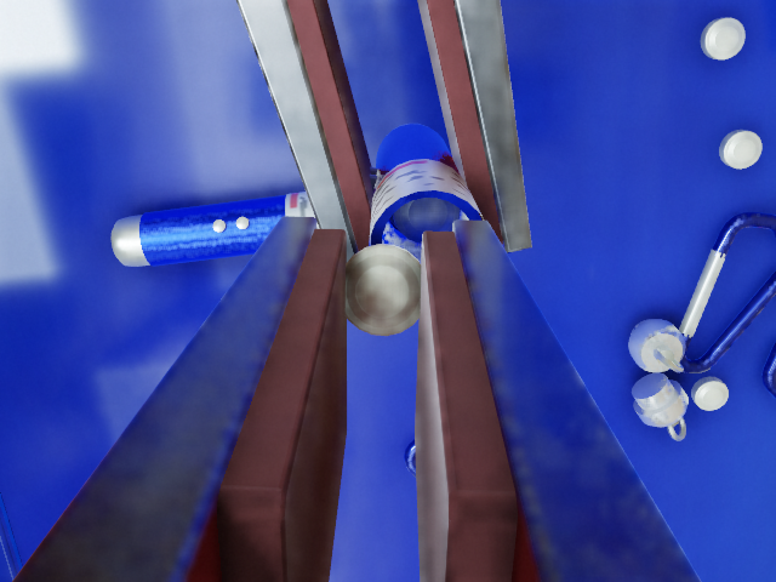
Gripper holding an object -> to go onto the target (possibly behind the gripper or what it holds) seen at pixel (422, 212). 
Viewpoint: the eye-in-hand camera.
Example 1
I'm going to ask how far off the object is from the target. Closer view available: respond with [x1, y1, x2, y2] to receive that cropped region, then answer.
[250, 150, 500, 400]
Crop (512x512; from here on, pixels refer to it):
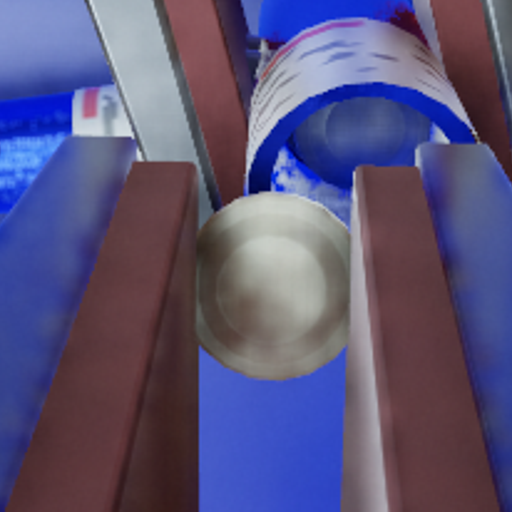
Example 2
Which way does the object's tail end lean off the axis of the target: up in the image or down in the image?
Up
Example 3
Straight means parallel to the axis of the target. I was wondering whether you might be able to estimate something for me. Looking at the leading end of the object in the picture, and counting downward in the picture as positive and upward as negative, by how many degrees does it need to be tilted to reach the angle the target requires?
-13.8°
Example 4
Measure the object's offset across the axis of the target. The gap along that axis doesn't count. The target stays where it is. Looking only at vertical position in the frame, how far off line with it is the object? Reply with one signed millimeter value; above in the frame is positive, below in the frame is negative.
-2.1 mm
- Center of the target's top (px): x=353, y=128
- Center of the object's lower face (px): x=274, y=281
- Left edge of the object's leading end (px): x=183, y=281
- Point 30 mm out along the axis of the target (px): x=370, y=292
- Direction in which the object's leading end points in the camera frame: [0.02, -0.11, 0.99]
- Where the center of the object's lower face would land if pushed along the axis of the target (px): x=283, y=160
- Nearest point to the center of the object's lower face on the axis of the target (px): x=365, y=242
